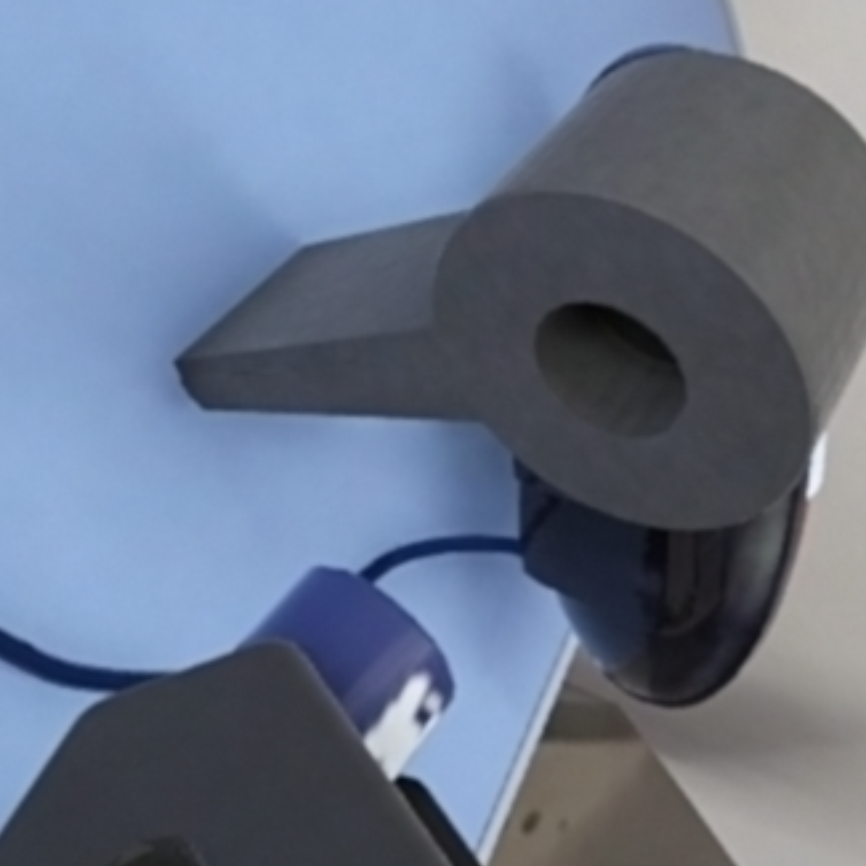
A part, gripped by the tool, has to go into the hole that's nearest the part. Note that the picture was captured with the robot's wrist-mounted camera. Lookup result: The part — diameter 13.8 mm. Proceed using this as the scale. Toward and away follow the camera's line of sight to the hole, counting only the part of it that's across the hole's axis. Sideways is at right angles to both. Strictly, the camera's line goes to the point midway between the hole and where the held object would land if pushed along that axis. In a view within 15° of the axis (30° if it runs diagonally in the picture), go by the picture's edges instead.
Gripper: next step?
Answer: Swing the part's back end 2° right and 9° towards the camera, pivoting on its leading end. Move the part 2 mm right. Then push it straight in.

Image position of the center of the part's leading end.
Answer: (390, 619)

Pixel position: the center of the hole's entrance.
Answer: (608, 371)

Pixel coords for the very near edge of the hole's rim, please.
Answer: (644, 323)

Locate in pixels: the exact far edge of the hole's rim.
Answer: (575, 415)

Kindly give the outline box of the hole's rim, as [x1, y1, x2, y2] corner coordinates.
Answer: [533, 301, 687, 437]

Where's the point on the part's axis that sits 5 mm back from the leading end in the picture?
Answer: (345, 674)

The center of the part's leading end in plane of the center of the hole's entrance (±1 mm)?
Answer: No

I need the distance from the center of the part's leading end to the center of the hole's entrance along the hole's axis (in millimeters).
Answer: 32

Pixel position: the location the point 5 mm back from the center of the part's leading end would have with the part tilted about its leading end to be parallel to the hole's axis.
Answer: (350, 672)

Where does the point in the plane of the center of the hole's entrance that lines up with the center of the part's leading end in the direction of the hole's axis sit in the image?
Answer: (589, 355)
